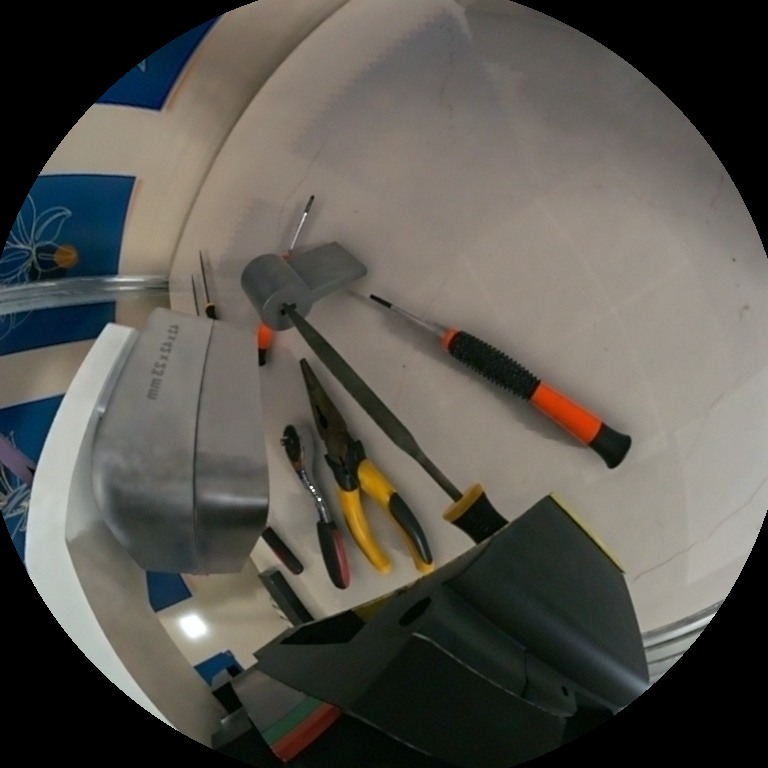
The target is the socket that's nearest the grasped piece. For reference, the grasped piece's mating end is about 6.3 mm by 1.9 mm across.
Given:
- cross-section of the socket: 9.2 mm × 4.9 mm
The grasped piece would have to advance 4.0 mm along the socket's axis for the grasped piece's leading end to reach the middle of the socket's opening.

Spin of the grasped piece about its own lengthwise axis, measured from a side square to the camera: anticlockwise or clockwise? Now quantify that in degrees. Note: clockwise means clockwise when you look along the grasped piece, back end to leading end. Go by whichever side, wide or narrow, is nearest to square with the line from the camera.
Unclear from this view: probably between 26.0° clockwise and 4.0° anticlockwise. I'd look again from closer, or from another side.
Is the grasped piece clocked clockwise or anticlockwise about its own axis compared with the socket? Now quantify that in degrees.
Hard to tell from this view: somewhere between 19.0° clockwise and 10.0° anticlockwise. A closer look or another angle would help.
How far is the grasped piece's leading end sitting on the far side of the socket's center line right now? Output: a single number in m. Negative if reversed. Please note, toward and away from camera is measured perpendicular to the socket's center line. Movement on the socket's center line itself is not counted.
-0.0098
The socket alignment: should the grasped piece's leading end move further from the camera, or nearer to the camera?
Further
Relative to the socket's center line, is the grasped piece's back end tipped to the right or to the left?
Right
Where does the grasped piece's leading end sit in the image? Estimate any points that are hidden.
(283, 303)
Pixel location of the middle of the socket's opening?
(288, 309)
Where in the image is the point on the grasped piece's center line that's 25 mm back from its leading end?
(309, 334)
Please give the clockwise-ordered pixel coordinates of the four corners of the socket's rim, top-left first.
(279, 310), (295, 302), (297, 308), (281, 316)
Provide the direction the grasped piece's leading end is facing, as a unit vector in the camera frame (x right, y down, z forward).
[-0.65, -0.69, 0.31]
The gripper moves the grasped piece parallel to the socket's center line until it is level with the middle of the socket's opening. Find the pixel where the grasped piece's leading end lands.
(280, 299)
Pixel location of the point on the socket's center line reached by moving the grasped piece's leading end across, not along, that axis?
(291, 313)
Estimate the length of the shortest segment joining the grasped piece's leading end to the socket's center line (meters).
0.0098
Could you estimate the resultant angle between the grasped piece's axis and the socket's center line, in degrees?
2.8
